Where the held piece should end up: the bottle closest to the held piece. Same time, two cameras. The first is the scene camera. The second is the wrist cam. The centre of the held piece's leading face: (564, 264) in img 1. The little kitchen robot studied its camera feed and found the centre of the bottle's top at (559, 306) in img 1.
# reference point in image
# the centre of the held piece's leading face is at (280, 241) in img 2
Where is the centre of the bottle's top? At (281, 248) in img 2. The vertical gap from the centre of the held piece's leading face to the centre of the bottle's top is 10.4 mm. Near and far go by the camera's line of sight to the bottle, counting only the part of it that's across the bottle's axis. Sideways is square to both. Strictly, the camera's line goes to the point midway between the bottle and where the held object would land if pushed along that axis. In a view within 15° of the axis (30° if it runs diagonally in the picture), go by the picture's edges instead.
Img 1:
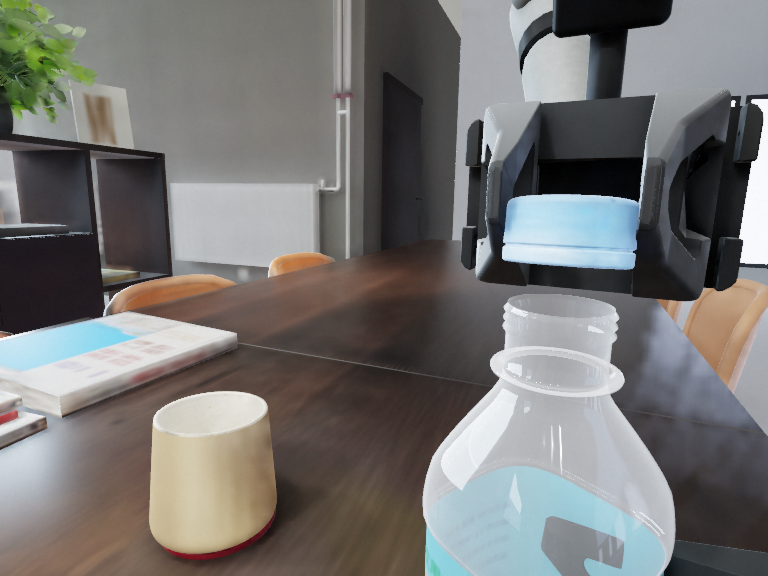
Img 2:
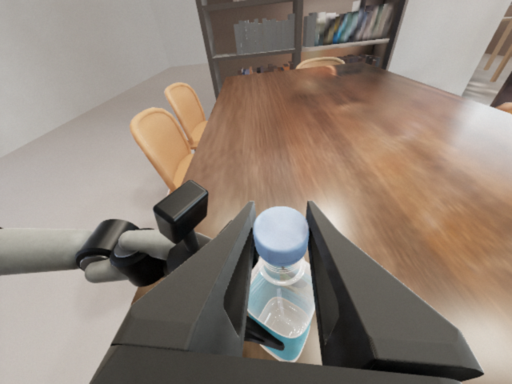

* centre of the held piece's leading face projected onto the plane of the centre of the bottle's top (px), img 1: (561, 304)
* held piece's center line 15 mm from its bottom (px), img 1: (570, 203)
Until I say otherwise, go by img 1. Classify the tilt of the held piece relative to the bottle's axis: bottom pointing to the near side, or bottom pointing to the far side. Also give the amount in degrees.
near side, 5°
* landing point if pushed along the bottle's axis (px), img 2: (281, 251)
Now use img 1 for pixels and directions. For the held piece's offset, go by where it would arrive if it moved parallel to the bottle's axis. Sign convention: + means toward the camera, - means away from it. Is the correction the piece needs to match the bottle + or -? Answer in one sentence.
The correction is +.
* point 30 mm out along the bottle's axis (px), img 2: (280, 216)
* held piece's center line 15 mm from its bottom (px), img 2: (280, 227)
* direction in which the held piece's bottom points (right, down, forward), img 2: [0.10, 0.70, 0.71]
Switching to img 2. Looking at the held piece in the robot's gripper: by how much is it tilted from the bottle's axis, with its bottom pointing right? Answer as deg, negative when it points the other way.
0
